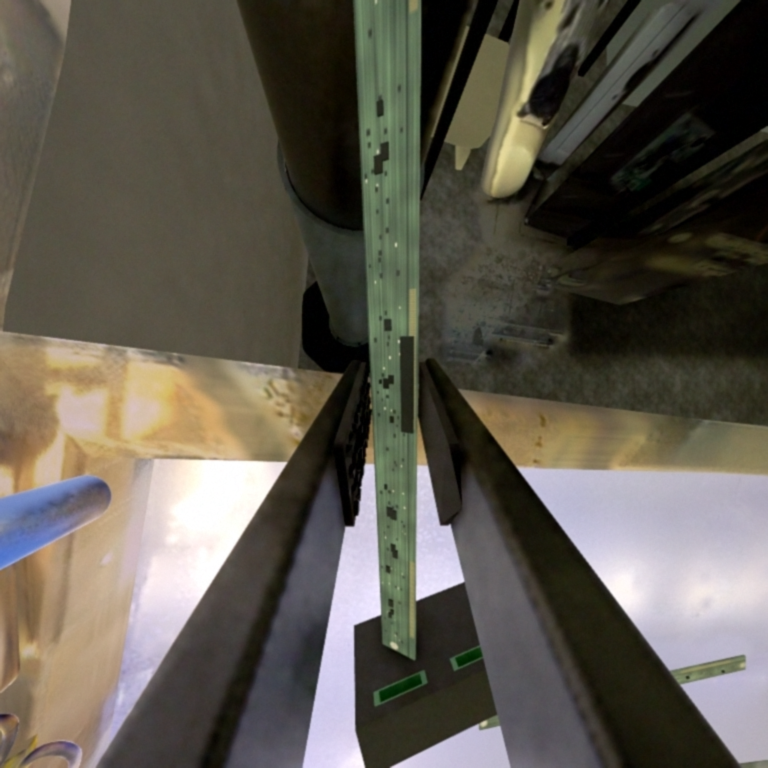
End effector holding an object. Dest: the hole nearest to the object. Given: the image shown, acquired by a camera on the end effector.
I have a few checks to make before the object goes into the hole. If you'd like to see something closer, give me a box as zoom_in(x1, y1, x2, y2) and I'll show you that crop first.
zoom_in(290, 540, 500, 750)
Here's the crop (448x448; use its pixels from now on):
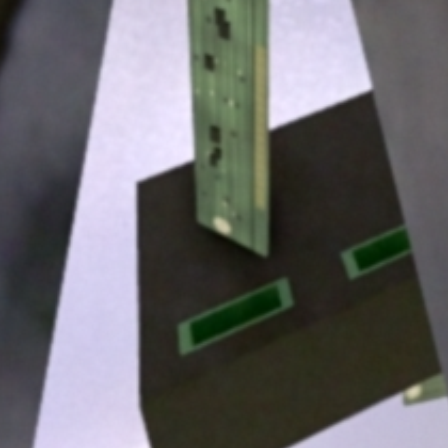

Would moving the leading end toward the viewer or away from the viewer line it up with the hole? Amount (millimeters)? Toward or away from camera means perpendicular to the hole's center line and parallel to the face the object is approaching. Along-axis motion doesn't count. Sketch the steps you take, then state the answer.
Leading end at (231,236), hole at (235,314)
Gap along the axis ≈ 3.9 mm
Pushed straight in, it lands at (235,249)
Its miss has a component of 59.1 px away from the viewer
Scale that way ≈ 4.86 px/mm
Offset = 59.1 / 4.86 = 12.2 mm
Final answer: Toward, 12.2 mm

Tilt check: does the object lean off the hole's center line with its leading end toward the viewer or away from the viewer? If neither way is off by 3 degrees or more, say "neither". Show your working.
If it were straight, the object would be seen about 40° from end-on
It's seen about 26° from end-on
Its back end leans 40 - 26 = 14° toward the viewer, so its leading end points away from the viewer
Final answer: Away

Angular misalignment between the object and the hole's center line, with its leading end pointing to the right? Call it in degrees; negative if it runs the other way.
-8

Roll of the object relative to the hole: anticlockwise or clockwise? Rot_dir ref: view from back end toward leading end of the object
Clockwise
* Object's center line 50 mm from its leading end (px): (229,96)
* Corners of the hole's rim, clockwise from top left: (188,323), (277,284), (282,306), (191,347)
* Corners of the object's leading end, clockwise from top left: (198,216), (267,251), (266,257), (197,221)
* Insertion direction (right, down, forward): [0.23, 0.97, 0.04]
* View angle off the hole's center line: 36 degrees
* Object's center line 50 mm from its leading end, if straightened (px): (187,60)
